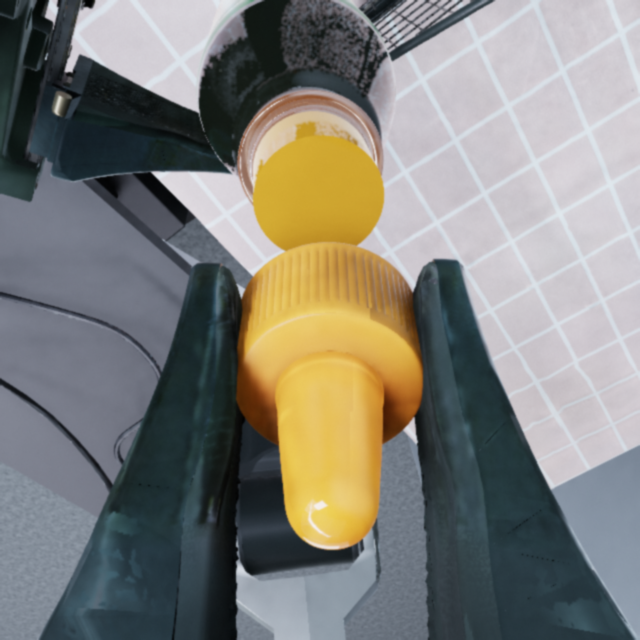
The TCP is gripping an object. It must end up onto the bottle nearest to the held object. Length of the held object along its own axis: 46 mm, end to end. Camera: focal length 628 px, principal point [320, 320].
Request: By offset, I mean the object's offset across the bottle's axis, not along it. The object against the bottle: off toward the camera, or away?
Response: away
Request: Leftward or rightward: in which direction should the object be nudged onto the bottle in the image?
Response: Rightward
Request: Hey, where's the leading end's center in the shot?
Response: [327, 319]
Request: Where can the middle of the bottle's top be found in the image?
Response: [319, 200]
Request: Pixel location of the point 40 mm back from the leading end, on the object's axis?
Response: [330, 496]
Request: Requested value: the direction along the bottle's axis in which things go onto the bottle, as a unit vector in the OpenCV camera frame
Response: [-0.09, -0.56, 0.83]
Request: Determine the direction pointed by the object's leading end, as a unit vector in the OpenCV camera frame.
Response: [0.00, -0.56, 0.83]
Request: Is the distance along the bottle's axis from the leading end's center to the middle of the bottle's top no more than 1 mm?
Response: No
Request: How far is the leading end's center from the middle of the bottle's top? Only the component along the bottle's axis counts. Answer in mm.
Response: 19.4 mm
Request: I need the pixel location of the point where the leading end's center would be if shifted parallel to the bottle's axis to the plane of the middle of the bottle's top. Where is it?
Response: [318, 267]
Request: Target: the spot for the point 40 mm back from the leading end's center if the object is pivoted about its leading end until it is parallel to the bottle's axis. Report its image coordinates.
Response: [358, 495]
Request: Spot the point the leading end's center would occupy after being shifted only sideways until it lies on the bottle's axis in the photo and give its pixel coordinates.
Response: [329, 247]
